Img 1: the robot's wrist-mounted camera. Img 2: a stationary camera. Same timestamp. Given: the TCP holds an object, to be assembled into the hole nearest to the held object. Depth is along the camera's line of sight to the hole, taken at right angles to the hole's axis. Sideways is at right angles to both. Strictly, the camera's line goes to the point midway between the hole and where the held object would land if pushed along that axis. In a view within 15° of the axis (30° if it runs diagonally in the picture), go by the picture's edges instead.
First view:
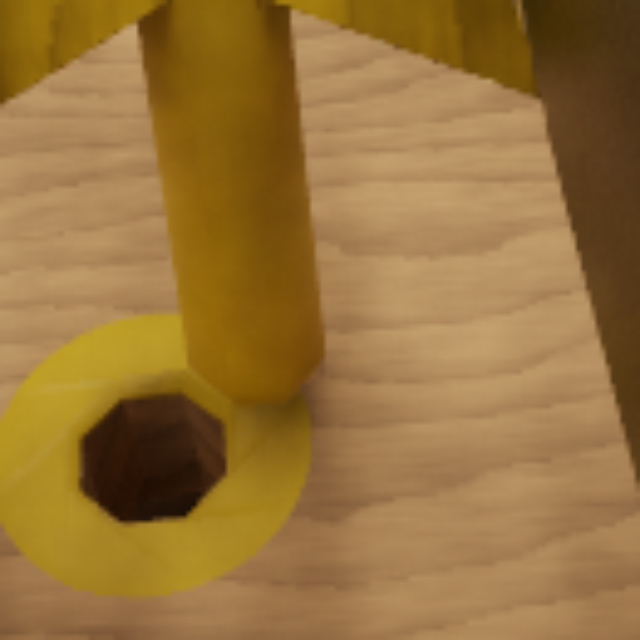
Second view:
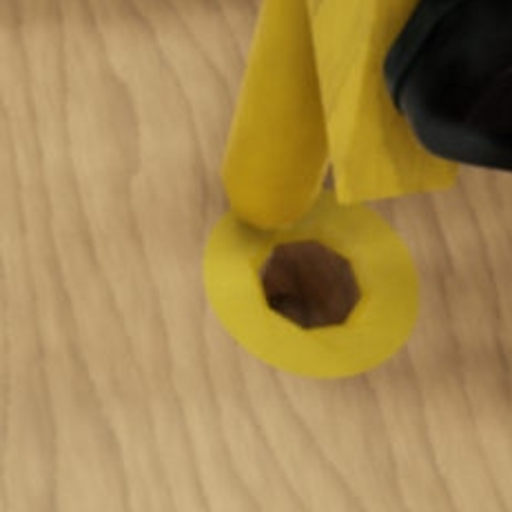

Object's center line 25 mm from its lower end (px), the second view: x=313, y=36
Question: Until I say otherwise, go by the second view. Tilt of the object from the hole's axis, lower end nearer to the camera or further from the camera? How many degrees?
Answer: Nearer, 2 degrees
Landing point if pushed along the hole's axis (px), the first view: x=264, y=390
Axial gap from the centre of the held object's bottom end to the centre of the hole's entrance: 2.9 mm
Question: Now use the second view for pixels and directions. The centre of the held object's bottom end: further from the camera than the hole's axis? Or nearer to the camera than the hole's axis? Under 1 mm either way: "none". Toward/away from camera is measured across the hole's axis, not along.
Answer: Further
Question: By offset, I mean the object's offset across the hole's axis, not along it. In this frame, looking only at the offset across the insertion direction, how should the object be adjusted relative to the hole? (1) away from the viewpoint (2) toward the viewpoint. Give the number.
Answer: 2
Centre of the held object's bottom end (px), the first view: x=258, y=364
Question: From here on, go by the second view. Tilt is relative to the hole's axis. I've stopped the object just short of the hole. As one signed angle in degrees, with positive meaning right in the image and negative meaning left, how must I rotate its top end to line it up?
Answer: 3°
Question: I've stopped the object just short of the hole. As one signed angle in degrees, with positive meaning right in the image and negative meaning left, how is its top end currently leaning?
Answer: -3°
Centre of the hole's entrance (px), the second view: x=312, y=278
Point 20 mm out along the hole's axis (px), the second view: x=364, y=171
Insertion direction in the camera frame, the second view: [-0.17, 0.45, 0.88]
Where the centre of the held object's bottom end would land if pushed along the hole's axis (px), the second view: x=258, y=214
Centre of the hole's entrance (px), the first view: x=149, y=446
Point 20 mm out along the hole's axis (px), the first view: x=97, y=256
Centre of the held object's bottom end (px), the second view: x=264, y=199
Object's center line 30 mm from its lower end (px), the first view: x=218, y=53
